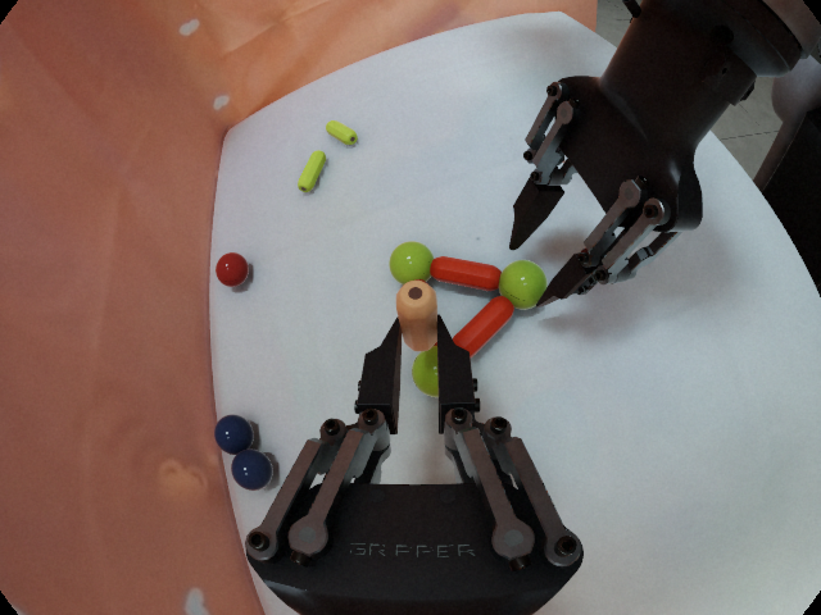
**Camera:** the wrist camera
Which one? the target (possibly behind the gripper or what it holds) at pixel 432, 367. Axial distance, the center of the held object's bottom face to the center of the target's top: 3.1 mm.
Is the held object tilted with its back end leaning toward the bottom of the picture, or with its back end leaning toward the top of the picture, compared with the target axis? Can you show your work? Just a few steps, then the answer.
Leading end at (423, 356)
50 mm back along its center line: (418, 321)
If it were straight, that would be at (400, 335)
The difference has a component of 13.2 px toward the top of the picture
At about 1.98 px/mm, that's 13.2 / 1.98 = 6.7 mm
Its back end leans asin(6.7 / 50) = 8° that way, so its leading end points toward the bottom of the picture
Final answer: up
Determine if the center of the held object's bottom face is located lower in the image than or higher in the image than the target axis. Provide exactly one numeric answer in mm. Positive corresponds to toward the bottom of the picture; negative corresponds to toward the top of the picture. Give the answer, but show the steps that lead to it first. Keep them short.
Leading end at (423, 356), target at (432, 367)
Gap along the axis ≈ 3.1 mm
Pushed straight on, it lands at (424, 357)
Its miss has a component of 9.8 px toward the top of the picture
Scale that way ≈ 1.57 px/mm
Offset = 9.8 / 1.57 = 6.2 mm
Final answer: -6.2
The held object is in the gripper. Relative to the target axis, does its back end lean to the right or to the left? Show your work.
Leading end at (423, 356)
50 mm back along its center line: (418, 321)
If it were straight, that would be at (400, 335)
The difference has a component of 18.0 px to the right
At about 2.01 px/mm, that's 18.0 / 2.01 = 9.0 mm
Its back end leans asin(9.0 / 50) = 10° that way, so its leading end points to the left
Final answer: right
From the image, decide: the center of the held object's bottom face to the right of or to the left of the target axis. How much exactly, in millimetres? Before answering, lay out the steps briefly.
Leading end at (423, 356), target at (432, 367)
Gap along the axis ≈ 3.1 mm
Pushed straight on, it lands at (424, 357)
Its miss has a component of 8.5 px to the left
Scale that way ≈ 1.58 px/mm
Offset = 8.5 / 1.58 = 5.4 mm
Final answer: left, 5.4 mm
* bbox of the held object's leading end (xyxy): [399, 335, 446, 379]
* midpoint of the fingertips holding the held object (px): (419, 317)
